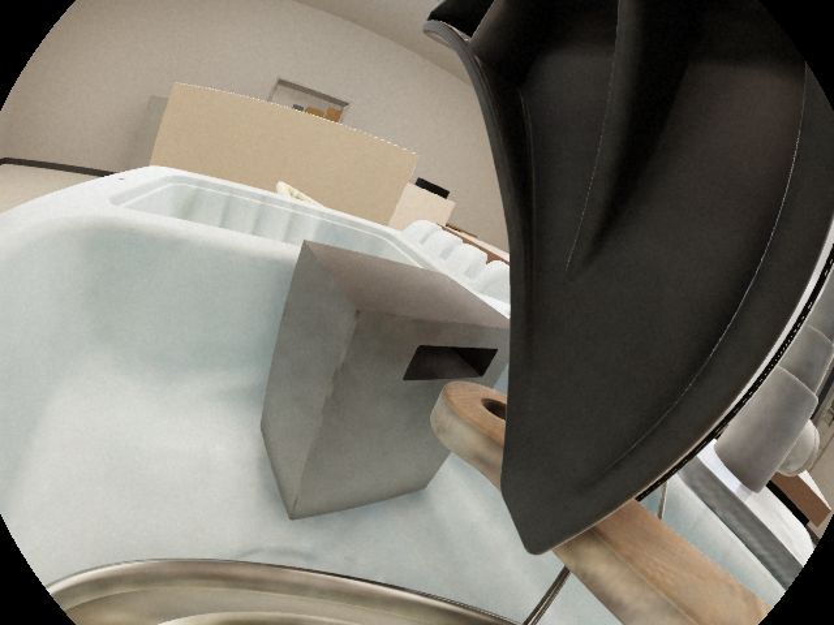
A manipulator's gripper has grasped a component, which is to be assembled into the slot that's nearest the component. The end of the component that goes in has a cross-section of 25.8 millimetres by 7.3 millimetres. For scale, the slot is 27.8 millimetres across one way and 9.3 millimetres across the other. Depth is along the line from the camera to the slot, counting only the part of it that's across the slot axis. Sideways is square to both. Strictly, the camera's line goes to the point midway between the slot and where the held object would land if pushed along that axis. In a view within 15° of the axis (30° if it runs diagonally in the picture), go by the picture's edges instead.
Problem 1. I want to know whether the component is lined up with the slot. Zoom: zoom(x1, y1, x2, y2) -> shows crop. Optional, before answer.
zoom(230, 165, 690, 625)
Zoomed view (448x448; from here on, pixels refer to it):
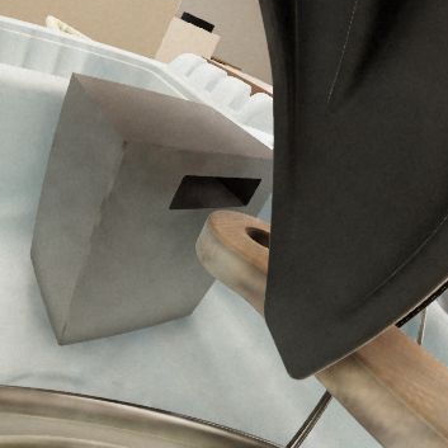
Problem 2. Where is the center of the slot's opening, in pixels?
[220, 193]
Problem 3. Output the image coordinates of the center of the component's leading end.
[227, 223]
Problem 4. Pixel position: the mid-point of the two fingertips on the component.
[319, 332]
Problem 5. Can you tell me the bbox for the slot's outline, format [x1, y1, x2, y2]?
[167, 175, 262, 209]
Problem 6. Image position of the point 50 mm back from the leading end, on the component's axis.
[391, 378]
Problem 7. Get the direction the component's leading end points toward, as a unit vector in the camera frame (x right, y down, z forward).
[-0.38, -0.29, 0.88]
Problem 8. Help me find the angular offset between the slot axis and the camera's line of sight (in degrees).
56.8°
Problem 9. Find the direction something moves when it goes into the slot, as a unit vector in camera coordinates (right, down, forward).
[-0.52, -0.49, 0.70]
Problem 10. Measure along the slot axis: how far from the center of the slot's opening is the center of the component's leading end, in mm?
5.8 mm
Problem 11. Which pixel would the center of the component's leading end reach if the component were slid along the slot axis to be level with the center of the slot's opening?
[213, 208]
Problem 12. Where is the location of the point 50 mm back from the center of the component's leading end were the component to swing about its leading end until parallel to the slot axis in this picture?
[382, 380]
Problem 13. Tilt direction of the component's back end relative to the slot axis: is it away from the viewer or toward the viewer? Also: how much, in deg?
Toward, 17.4°
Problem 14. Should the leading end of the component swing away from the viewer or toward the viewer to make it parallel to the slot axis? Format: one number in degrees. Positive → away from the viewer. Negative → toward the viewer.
-17.4
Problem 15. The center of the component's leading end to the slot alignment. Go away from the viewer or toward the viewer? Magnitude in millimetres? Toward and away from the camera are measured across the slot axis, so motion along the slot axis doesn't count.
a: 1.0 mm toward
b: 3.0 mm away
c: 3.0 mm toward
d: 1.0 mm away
c
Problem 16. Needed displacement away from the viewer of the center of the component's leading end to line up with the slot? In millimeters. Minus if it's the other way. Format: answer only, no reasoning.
-3.0
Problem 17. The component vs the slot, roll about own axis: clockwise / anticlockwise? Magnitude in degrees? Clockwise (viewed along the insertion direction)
Clockwise, 4.5°
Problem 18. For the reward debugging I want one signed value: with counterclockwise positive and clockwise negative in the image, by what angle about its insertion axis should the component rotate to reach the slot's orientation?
4.5°
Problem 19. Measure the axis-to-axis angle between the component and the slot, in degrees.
17.5°
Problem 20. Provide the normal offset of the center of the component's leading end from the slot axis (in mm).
4.9 mm
